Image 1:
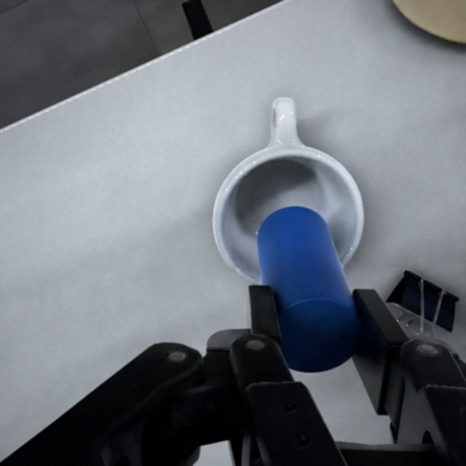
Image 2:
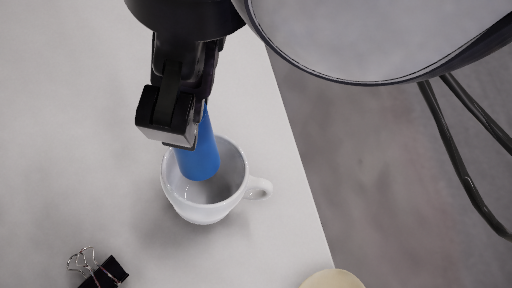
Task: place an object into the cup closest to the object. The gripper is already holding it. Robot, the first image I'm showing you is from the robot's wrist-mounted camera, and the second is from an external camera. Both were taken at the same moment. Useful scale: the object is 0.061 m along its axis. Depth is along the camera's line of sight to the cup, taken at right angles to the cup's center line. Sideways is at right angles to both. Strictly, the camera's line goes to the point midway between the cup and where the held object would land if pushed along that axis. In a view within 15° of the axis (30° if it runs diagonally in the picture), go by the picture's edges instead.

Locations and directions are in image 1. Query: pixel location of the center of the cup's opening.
(290, 224)
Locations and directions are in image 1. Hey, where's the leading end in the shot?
(293, 238)
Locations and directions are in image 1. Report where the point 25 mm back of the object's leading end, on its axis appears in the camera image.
(300, 272)
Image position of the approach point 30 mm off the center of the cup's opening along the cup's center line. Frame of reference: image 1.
(302, 248)
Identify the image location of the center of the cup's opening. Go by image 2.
(204, 168)
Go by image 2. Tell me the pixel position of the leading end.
(199, 163)
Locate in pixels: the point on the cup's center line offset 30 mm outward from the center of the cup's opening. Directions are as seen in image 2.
(206, 146)
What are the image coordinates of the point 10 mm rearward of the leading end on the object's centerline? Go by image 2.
(197, 155)
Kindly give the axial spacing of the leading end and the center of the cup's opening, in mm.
5.9
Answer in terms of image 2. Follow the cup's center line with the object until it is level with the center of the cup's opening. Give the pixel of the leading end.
(199, 167)
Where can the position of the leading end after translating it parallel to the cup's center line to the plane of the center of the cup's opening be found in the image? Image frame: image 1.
(290, 233)
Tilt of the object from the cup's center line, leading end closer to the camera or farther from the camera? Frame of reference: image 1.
closer
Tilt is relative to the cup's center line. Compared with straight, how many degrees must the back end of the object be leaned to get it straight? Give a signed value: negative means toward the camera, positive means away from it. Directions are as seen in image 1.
-10°
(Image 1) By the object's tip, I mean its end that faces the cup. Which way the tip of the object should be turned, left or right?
It should be turned to the left.
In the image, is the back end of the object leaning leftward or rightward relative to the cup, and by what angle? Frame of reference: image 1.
Leftward, 7°
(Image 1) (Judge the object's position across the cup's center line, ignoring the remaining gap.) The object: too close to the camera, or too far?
Too far
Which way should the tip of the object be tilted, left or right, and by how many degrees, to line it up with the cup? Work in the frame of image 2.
Left, 11 degrees
